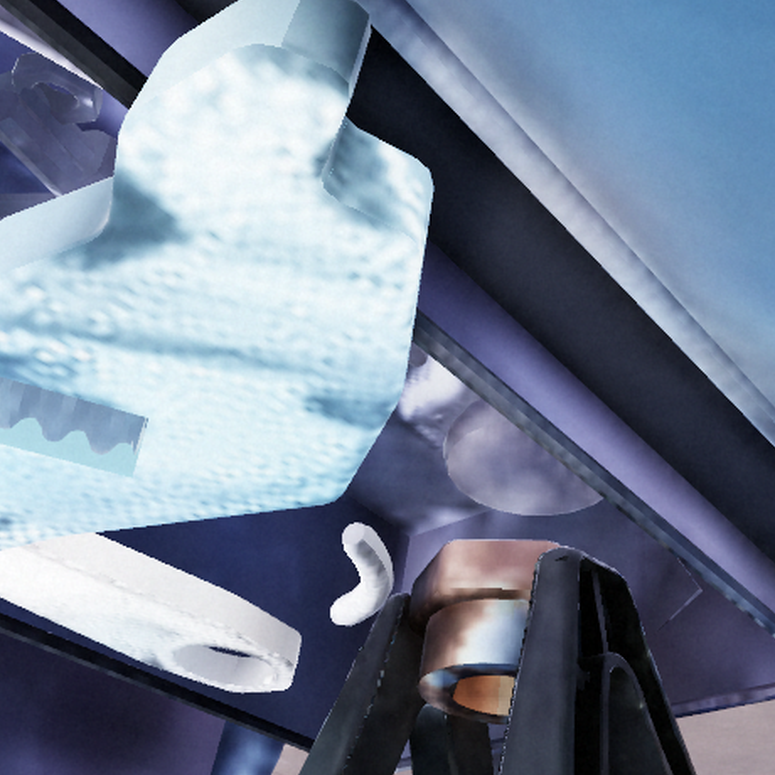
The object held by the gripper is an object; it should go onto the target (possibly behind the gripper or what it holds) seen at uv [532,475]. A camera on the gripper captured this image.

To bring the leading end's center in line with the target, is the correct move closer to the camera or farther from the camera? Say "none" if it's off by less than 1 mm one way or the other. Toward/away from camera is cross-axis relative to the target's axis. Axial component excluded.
Farther

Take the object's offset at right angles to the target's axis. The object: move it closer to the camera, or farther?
Farther
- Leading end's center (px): (511, 580)
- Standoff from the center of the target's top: 26 mm
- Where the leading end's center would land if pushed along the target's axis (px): (522, 430)
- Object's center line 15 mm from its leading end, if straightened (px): (504, 688)
